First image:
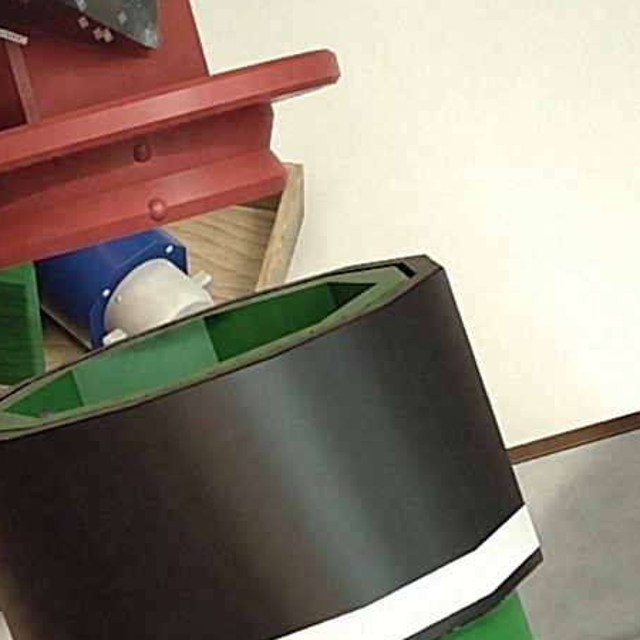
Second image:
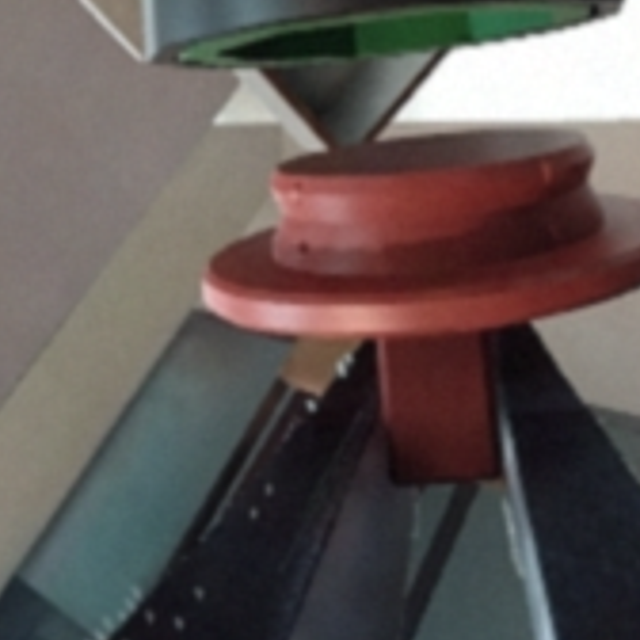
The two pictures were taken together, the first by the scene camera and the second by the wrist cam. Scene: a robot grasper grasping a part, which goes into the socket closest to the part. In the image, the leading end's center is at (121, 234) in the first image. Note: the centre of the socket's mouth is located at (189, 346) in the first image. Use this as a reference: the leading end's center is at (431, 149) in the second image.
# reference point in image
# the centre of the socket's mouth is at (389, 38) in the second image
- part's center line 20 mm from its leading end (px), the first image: (72, 63)
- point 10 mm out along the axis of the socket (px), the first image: (159, 264)
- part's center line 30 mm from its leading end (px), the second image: (456, 405)
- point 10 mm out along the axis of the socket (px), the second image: (398, 117)
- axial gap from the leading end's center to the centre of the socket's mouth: 14.4 mm
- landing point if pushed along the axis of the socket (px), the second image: (418, 34)
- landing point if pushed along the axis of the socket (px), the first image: (164, 353)
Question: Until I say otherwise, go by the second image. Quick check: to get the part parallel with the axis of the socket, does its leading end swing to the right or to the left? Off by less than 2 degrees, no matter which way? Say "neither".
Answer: neither
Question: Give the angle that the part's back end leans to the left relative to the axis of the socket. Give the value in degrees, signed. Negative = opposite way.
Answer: 1
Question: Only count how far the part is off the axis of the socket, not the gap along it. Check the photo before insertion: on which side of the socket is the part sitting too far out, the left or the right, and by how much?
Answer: The right, 3.7 mm
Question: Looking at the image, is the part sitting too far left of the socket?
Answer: No
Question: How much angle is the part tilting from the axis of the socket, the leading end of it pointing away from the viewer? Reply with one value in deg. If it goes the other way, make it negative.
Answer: -6
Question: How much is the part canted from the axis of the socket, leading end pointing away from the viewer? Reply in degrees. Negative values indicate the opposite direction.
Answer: -6
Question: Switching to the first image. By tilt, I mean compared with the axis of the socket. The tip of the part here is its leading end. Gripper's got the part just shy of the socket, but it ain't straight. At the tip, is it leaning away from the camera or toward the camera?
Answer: Toward
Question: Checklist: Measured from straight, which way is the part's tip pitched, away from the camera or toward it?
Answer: The tip is pitched 4° toward the camera.
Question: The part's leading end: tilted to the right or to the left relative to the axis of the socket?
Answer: left
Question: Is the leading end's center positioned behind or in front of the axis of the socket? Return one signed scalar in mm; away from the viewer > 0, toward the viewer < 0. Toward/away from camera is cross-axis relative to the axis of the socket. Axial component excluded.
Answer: 2.2
